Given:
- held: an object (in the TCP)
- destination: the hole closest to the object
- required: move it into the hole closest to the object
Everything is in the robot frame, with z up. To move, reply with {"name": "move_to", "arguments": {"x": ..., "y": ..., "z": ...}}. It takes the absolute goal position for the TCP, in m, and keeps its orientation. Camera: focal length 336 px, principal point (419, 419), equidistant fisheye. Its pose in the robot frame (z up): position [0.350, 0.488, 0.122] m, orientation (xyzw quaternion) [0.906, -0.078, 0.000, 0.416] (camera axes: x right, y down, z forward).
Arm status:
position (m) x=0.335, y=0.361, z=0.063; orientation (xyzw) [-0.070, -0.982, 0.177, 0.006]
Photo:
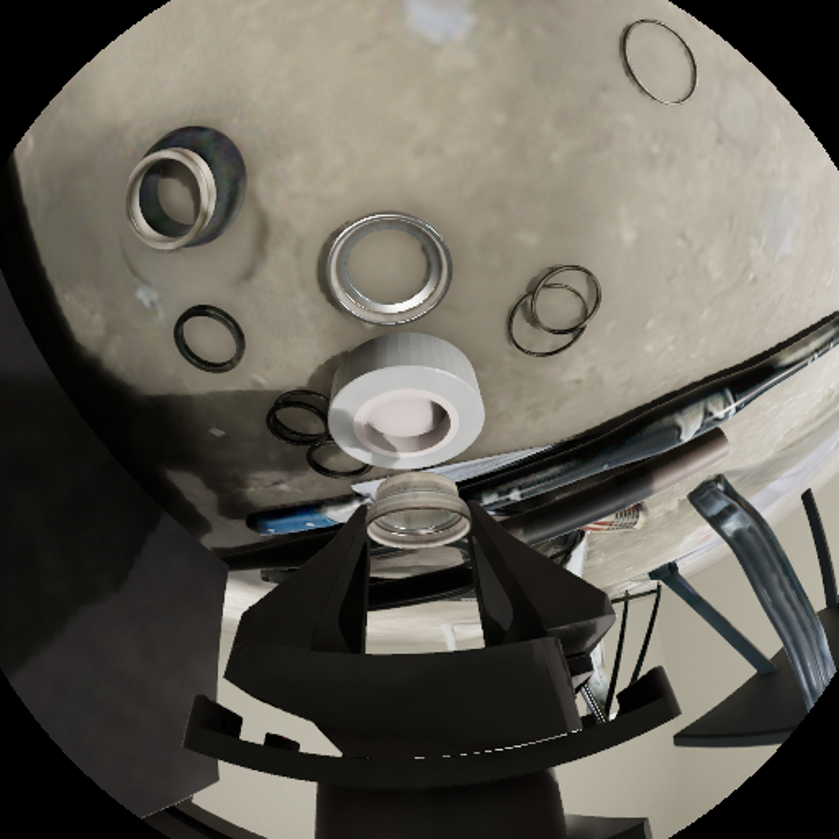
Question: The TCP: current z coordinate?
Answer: 0.063

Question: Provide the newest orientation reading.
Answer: [-0.070, -0.982, 0.177, 0.006]

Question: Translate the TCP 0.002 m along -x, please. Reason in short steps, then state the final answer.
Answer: Now at x=0.335, y=0.361, z=0.063
Move by x=-0.002, y=0.000, z=0.000
x: 0.335 - 0.002 = 0.333
y: 0.361 + 0.000 = 0.361
z: 0.063 + 0.000 = 0.063
Answer: {"name": "move_to", "arguments": {"x": 0.333, "y": 0.361, "z": 0.063}}
